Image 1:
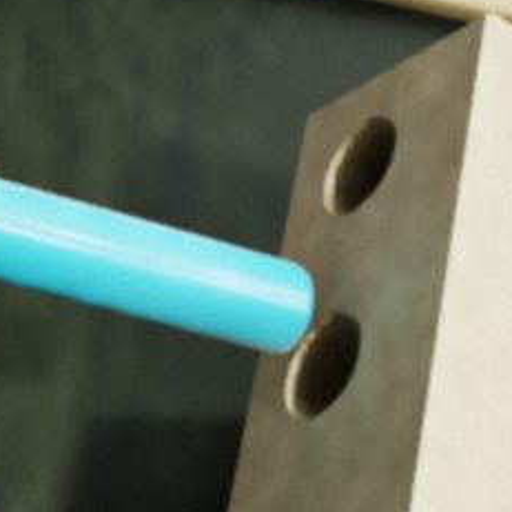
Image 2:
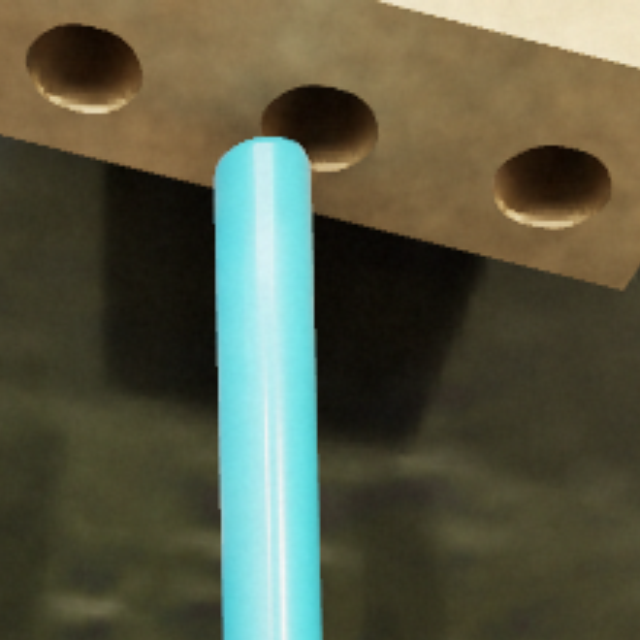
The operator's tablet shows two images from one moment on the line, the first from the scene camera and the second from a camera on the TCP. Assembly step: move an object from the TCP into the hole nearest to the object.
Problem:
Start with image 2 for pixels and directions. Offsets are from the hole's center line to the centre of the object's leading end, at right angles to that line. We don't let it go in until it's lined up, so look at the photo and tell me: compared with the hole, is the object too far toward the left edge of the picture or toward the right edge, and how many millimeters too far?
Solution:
Toward the left edge, 4 mm
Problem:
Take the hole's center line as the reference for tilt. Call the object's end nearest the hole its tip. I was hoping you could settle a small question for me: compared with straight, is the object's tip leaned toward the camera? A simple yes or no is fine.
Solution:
Yes
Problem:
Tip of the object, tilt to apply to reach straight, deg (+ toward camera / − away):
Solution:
-3°
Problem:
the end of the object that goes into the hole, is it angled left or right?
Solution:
left
